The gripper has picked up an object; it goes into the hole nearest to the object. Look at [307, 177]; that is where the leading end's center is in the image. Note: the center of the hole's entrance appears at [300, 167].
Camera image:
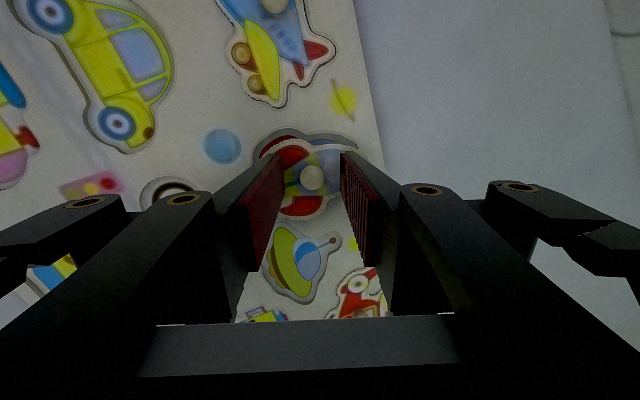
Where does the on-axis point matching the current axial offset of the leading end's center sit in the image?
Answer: [302, 169]
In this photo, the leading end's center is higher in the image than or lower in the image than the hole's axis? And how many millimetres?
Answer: Lower, 5.2 mm
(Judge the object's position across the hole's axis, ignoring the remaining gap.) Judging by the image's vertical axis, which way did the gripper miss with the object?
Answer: Down
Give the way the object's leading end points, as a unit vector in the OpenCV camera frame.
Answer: [-0.02, -0.21, 0.98]
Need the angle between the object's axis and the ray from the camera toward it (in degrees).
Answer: 7°
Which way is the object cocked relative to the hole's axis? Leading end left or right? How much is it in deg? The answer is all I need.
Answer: Right, 9°
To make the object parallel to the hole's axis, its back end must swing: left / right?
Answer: Right
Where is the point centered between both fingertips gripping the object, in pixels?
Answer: [311, 173]
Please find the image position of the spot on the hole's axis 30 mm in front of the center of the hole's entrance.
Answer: [307, 178]
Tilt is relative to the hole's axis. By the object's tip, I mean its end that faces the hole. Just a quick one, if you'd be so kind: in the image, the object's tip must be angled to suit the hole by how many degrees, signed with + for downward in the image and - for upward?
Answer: -7°
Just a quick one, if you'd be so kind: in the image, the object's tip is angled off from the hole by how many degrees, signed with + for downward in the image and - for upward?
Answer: +7°
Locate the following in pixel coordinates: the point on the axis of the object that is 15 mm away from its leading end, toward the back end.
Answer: [306, 181]
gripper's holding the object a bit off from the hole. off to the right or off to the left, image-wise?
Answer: to the right
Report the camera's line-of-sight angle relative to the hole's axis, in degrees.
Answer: 12°
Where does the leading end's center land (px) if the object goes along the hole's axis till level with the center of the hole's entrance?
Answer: [305, 175]
